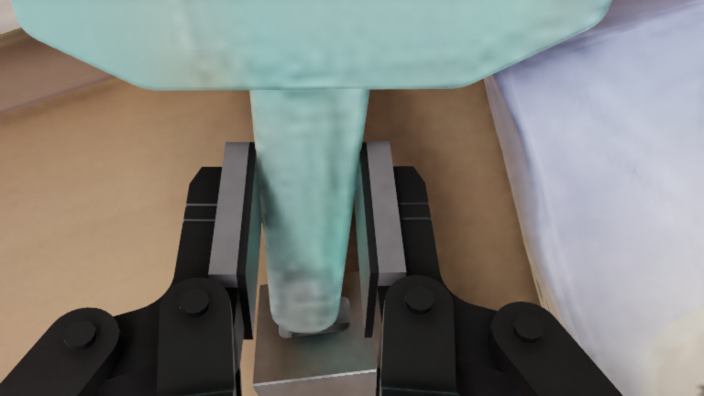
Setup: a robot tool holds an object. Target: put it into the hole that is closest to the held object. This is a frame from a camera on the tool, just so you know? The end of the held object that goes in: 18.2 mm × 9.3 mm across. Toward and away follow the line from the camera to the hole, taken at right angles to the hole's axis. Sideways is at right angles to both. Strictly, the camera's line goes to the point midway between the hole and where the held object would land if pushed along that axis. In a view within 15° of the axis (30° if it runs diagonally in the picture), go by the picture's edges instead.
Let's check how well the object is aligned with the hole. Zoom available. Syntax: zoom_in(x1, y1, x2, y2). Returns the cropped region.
zoom_in(160, 146, 410, 396)
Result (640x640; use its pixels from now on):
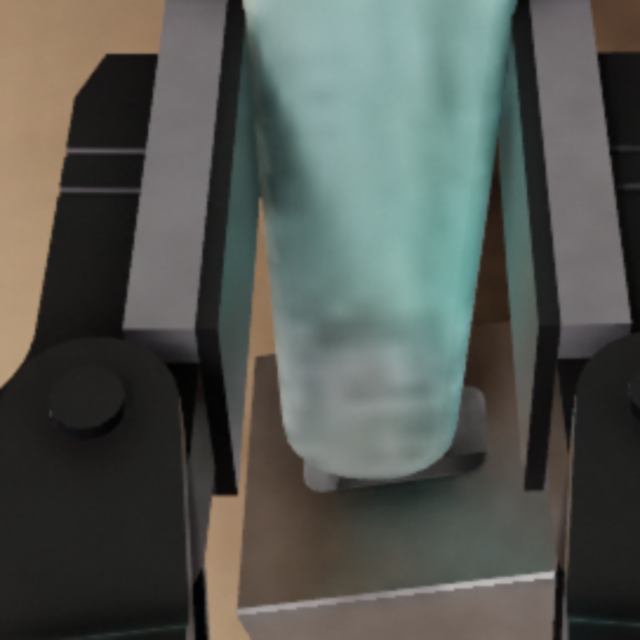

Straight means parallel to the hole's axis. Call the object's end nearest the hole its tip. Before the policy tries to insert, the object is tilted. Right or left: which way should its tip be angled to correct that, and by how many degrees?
Right, 15 degrees

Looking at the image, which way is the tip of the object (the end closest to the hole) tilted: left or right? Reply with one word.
left

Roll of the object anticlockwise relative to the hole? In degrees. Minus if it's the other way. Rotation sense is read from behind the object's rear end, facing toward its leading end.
1

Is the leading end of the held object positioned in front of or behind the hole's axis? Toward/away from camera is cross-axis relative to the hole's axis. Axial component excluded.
in front

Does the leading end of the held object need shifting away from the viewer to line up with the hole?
yes

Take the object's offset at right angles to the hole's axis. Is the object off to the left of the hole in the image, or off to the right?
It's off to the left.

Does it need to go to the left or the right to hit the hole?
right
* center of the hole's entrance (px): (394, 437)
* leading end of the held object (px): (371, 451)
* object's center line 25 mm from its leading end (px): (374, 294)
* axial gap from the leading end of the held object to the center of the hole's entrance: 3 mm
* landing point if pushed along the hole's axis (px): (379, 467)
